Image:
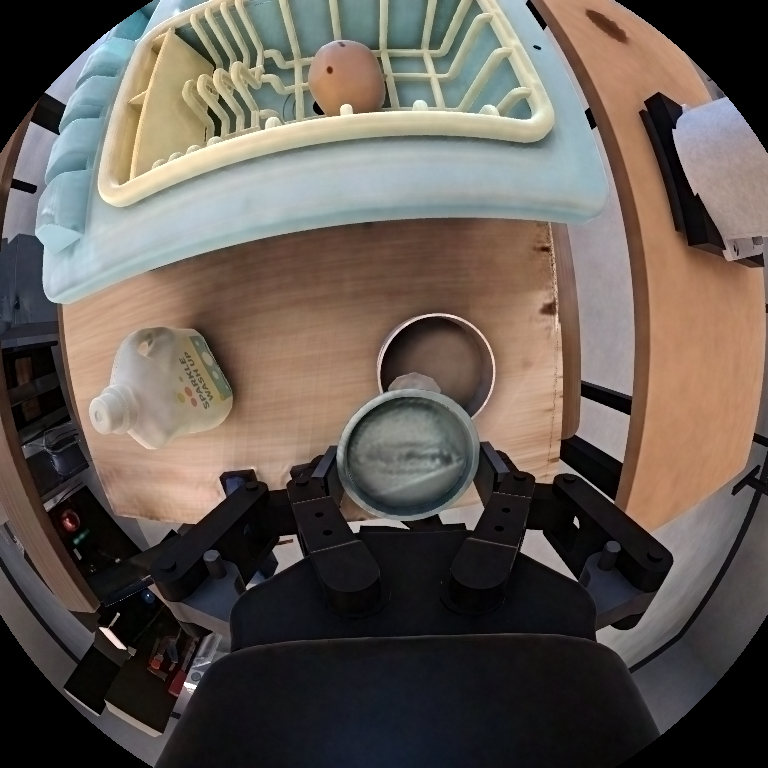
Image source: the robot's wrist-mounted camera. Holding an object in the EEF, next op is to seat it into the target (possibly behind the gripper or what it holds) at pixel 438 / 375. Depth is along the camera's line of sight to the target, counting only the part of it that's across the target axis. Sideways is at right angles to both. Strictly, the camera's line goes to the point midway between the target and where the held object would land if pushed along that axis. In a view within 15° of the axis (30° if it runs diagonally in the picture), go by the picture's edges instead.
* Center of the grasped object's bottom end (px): (408, 453)
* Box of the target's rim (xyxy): [380, 316, 492, 429]
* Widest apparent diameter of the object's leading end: 119 px
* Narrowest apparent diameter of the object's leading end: 108 px
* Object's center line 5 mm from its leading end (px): (409, 458)
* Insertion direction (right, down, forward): [-0.04, -0.19, 0.98]
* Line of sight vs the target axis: 16°
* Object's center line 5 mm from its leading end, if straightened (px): (409, 458)
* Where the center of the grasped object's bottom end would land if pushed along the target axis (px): (403, 439)
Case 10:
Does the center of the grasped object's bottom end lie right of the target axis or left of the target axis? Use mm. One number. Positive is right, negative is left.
-32.8
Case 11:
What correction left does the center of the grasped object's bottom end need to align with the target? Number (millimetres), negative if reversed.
-32.8
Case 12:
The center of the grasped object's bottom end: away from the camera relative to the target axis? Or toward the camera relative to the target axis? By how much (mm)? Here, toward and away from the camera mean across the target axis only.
20.2 mm away
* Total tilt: 1°
